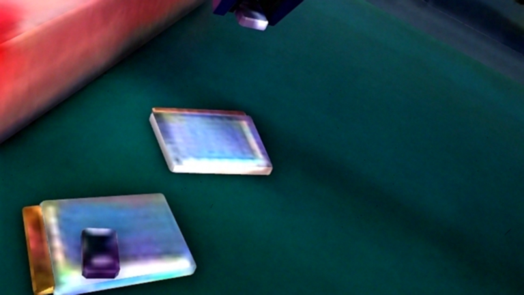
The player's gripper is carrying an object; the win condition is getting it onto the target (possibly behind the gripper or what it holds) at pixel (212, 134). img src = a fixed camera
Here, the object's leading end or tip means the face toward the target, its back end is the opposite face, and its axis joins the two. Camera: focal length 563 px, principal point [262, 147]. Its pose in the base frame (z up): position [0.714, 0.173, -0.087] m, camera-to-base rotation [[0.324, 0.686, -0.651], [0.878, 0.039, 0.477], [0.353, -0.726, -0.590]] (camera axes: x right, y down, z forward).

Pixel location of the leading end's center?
[247, 16]
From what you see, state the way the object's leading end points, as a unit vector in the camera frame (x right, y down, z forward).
[-0.36, 0.72, 0.59]
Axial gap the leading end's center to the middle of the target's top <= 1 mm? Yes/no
No
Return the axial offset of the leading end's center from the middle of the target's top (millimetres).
43.7 mm
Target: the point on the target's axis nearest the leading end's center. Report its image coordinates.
[257, 25]
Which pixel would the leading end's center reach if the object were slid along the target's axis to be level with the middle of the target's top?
[205, 125]
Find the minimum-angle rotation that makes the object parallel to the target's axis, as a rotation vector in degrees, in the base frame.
[0, 0, 0]
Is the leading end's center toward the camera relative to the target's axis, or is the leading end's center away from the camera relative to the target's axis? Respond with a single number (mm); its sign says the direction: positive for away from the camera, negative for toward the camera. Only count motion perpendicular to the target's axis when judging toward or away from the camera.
+3.3
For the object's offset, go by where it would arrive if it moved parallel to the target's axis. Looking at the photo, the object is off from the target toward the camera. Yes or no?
No
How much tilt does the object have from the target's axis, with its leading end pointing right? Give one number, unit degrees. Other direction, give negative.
0
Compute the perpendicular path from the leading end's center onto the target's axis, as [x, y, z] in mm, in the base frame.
[4.7, 1.6, 0.0]
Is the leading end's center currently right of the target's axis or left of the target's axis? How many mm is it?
Left, 3.7 mm
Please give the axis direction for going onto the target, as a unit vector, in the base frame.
[0.00, 0.00, -1.00]
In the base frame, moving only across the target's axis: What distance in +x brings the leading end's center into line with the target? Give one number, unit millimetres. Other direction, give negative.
+4.7
